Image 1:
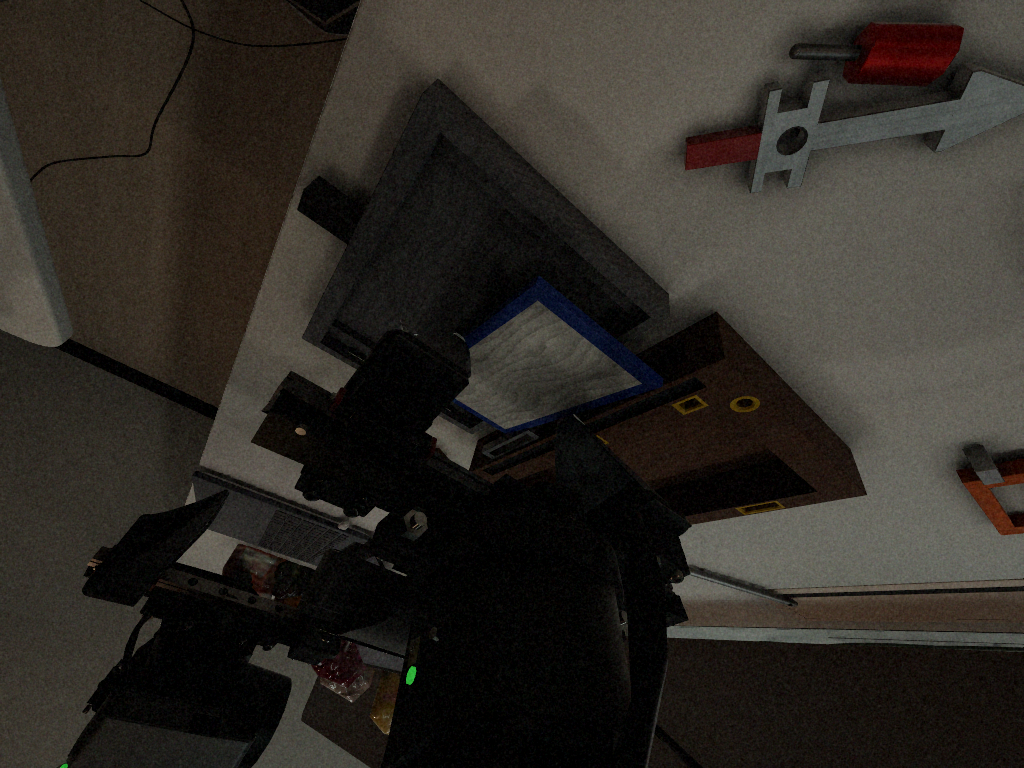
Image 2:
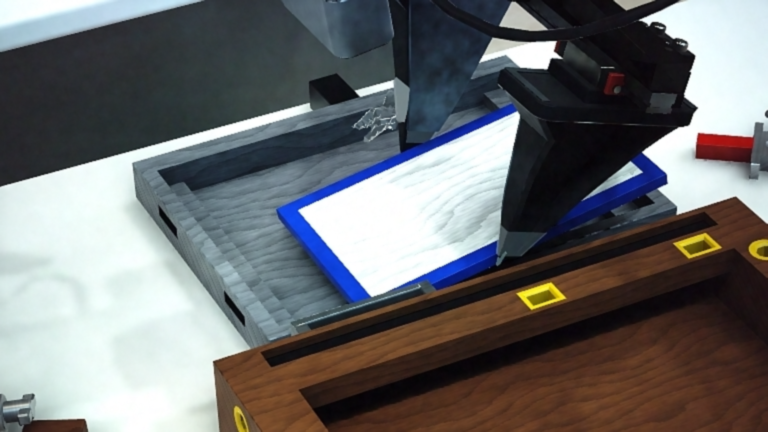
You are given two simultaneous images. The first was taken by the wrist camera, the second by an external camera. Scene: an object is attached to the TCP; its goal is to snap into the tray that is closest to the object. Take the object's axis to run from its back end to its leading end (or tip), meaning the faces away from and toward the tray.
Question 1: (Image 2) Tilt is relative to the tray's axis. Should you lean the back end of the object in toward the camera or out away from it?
away
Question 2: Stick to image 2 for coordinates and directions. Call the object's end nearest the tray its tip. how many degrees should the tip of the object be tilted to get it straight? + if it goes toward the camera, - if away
+3.8°
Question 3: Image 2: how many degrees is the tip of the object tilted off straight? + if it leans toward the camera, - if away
-3.8°
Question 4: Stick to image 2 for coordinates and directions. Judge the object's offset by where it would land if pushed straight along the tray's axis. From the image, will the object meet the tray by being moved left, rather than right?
Yes
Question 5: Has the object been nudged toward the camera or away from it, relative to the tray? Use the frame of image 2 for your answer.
Toward it
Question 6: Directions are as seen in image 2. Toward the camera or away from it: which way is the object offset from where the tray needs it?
Toward
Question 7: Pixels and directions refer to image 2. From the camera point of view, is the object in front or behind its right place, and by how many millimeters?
In front, 26 mm
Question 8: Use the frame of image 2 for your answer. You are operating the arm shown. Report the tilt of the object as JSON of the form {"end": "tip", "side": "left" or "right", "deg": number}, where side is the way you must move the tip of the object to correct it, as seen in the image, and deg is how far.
{"end": "tip", "side": "left", "deg": 8.3}
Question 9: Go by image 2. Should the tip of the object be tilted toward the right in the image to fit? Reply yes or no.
no
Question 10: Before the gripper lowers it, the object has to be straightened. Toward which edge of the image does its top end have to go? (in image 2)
Right
